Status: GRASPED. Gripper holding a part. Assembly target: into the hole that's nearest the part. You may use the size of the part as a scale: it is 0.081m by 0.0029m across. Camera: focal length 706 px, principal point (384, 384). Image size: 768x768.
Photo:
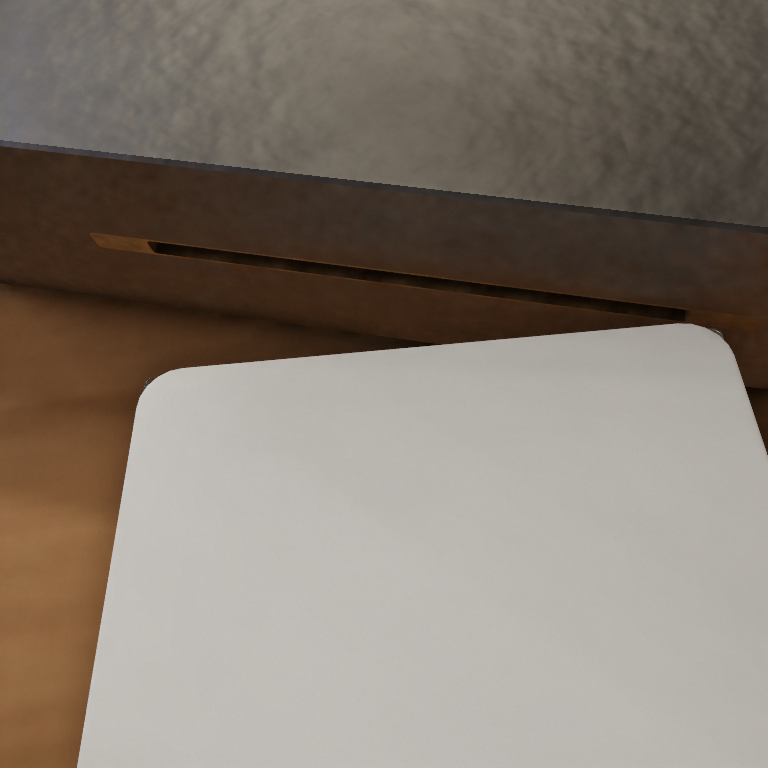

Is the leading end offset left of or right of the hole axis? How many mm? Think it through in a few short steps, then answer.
Leading end at (422, 350), hole at (408, 280)
Gap along the axis ≈ 11.9 mm
Pushed straight in, it lands at (435, 276)
Its miss has a component of 25.9 px right
Scale that way ≈ 6.76 px/mm
Offset = 25.9 / 6.76 = 3.8 mm
So: Right, 3.8 mm
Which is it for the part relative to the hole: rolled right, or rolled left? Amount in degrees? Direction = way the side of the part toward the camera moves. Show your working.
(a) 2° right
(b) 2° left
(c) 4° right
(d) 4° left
Across its leading end, its midline runs from (165, 373) to (697, 325)
Matched to the hole, that would run from (158, 363) to (691, 337)
So it's rolled about 4° left
So: d
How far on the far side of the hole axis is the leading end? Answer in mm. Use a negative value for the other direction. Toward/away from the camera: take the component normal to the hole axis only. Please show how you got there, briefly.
Leading end at (422, 350), hole at (408, 280)
Gap along the axis ≈ 11.9 mm
Pushed straight in, it lands at (435, 276)
Its miss has a component of 8.0 px towards the camera
Scale that way ≈ 3.3 px/mm
Offset = 8.0 / 3.3 = 2.4 mm
So: -2.4
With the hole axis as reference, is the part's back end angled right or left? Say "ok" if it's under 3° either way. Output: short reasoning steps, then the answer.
Leading end at (422, 350)
50 mm back along its center line: (450, 750)
If it were straight, that would be at (356, 740)
The difference has a component of 88.2 px right
At about 9.07 px/mm, that's 88.2 / 9.07 = 9.7 mm
Its back end leans asin(9.7 / 50) = 11° that way, so its leading end points left
So: Right
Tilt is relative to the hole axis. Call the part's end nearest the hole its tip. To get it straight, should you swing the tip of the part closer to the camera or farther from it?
closer
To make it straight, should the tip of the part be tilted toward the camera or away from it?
The tip should be tilted 11° toward the camera.
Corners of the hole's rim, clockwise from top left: (145, 240), (694, 310), (685, 321), (154, 252)
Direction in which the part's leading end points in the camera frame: [-0.03, -0.86, 0.50]
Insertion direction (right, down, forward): [0.17, -0.92, 0.34]
